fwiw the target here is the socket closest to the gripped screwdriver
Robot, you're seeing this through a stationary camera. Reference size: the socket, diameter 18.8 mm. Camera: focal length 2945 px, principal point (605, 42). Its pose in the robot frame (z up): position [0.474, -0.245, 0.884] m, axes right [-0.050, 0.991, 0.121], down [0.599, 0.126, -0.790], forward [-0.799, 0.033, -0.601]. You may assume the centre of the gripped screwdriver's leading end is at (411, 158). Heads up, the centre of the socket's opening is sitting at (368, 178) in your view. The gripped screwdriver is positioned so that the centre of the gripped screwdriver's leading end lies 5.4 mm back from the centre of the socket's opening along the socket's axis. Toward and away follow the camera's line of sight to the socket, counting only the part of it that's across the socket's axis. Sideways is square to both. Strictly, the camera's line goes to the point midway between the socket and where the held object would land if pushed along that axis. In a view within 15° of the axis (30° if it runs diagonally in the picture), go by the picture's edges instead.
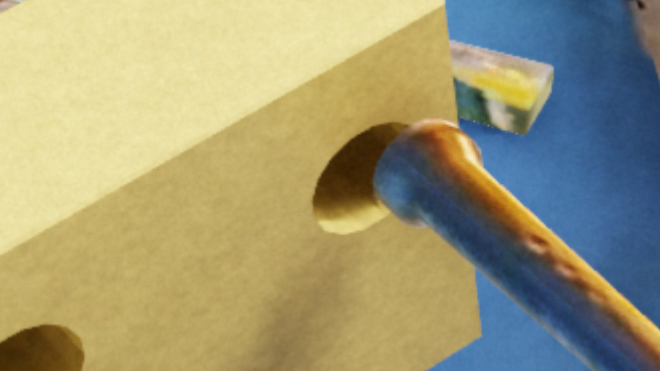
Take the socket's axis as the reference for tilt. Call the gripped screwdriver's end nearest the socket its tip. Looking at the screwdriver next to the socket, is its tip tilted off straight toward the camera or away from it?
Its tip is tilted off away from the camera.
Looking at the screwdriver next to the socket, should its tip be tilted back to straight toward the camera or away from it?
Its tip should be tilted back toward the camera.
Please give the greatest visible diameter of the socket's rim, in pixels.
136
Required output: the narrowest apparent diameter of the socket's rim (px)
80
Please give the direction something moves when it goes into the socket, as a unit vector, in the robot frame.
[-0.75, -0.66, 0.00]
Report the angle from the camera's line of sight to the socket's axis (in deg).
53.3
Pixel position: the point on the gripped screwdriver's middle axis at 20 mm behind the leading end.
(498, 236)
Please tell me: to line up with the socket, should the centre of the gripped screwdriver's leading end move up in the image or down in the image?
Down
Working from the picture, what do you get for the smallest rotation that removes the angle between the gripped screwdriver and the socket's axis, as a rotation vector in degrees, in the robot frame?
[-1, 1, 0]
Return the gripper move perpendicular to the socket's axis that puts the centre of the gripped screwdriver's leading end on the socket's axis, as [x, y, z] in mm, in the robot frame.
[2.0, -2.2, -6.4]
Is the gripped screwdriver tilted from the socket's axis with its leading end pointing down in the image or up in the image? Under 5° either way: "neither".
neither
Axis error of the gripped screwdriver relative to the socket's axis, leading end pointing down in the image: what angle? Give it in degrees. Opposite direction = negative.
1.3
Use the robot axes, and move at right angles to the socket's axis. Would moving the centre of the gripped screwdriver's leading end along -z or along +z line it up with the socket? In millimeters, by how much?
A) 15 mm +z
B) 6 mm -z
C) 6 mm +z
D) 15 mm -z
B
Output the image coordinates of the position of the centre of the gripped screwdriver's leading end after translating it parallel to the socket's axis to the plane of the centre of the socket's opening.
(389, 136)
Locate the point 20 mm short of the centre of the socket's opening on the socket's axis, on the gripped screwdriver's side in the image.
(452, 260)
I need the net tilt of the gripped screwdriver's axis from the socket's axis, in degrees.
2.0
